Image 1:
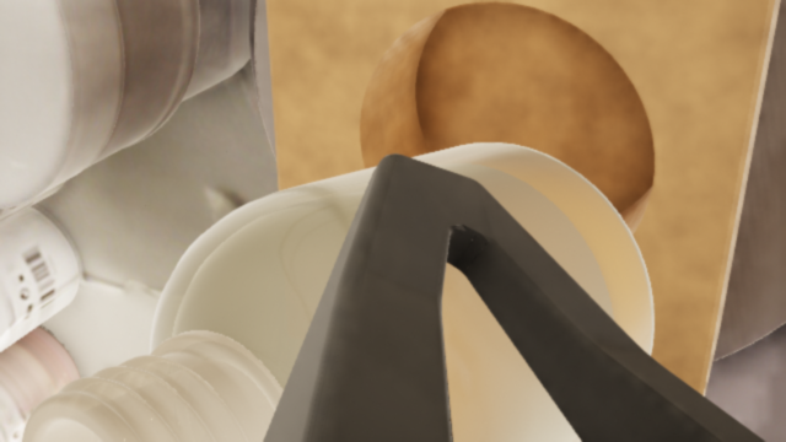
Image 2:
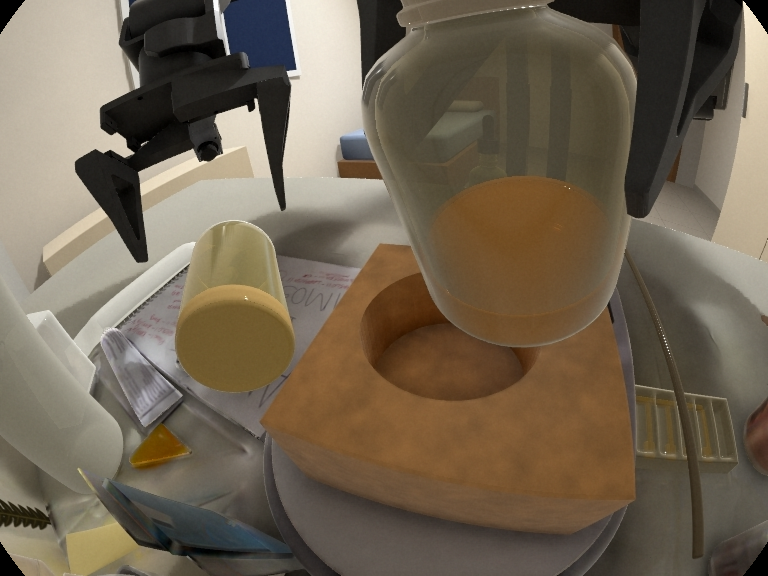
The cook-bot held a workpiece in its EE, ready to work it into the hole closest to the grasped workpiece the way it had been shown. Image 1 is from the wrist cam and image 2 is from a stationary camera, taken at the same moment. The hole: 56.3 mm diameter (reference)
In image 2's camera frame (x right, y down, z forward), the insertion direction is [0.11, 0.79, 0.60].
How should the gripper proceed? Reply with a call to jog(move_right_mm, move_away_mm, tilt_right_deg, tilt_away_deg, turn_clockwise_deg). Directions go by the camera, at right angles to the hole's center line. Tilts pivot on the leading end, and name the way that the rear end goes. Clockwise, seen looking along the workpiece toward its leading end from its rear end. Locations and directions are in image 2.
jog(-18.9, -8.3, 10, 14, 0)
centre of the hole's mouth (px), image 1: (497, 155)
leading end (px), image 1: (511, 294)
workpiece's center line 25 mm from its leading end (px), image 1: (428, 337)
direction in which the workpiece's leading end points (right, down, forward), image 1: [0.61, -0.20, 0.77]
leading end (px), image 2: (521, 267)
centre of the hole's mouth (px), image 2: (452, 321)
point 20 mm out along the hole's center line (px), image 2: (453, 265)
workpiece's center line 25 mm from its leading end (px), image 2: (515, 194)
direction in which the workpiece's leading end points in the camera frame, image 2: [0.35, 0.63, 0.69]
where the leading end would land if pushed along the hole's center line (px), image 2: (514, 310)
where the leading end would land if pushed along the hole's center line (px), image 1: (537, 253)
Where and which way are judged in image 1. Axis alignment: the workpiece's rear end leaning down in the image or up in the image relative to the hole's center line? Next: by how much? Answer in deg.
9.5 degrees up
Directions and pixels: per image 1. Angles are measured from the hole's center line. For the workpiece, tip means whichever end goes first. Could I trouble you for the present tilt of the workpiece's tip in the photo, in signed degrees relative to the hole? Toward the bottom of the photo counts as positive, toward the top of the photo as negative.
+9.5°
